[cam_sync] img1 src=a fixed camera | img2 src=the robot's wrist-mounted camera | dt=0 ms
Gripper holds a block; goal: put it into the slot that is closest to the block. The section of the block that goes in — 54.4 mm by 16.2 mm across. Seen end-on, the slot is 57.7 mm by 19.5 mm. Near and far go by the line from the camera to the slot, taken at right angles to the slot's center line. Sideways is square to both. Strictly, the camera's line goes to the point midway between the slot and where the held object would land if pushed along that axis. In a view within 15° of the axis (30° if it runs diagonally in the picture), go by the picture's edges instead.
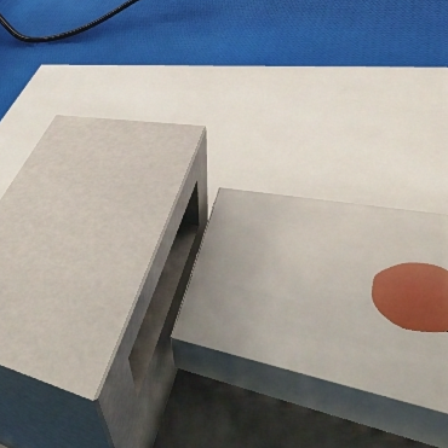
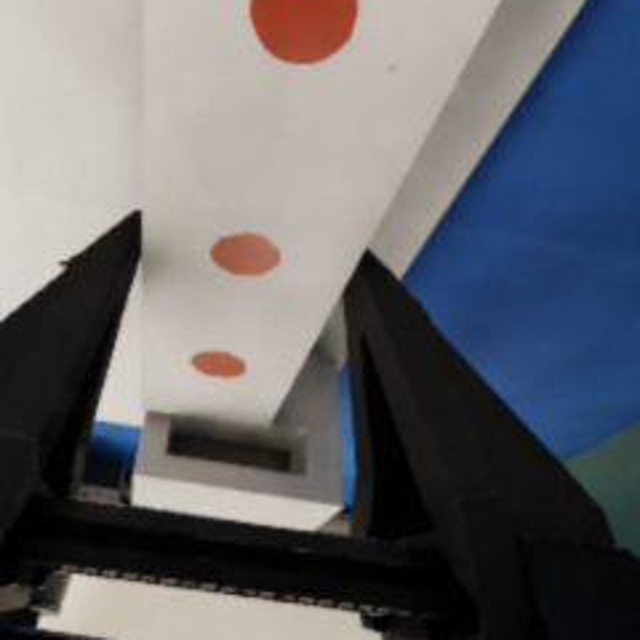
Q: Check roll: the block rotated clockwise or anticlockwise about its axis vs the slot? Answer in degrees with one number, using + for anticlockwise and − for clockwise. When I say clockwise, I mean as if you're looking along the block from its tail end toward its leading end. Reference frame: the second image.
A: 1
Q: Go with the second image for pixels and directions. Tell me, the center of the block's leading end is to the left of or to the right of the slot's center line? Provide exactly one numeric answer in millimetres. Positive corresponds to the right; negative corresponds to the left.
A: -18
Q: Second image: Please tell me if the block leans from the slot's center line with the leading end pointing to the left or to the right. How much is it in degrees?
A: 1 degree right
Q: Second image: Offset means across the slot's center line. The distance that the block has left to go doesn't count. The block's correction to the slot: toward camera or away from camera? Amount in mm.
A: Toward camera, 10 mm.
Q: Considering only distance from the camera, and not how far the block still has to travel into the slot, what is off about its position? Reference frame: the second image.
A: It is too far from the camera
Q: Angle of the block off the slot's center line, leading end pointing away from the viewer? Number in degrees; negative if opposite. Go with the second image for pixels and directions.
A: 1
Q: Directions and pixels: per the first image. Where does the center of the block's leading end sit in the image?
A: (197,271)
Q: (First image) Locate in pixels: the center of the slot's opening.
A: (169,281)
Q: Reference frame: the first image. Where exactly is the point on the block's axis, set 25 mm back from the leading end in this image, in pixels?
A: (297,292)
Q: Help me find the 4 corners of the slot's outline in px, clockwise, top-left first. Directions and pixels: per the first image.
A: (197,178), (199,225), (137,397), (128,358)
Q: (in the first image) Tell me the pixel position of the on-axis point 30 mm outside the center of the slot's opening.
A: (303,312)
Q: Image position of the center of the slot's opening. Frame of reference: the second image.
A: (237,441)
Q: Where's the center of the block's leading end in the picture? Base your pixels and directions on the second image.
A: (206,400)
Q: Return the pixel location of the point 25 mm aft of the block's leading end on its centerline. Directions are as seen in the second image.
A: (213,374)
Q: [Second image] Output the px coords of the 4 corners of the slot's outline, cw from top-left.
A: (173,408), (306,429), (306,476), (165,453)
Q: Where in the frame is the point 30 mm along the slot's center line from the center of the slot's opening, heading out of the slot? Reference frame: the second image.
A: (251,413)
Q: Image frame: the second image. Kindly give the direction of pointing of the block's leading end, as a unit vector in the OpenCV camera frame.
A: [-0.12, 0.61, 0.79]
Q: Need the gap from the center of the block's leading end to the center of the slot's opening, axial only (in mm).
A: 3
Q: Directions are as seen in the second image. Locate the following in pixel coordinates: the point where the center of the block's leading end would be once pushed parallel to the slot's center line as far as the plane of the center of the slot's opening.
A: (205,402)
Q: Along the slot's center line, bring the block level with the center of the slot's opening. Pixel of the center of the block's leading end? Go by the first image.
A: (187,269)
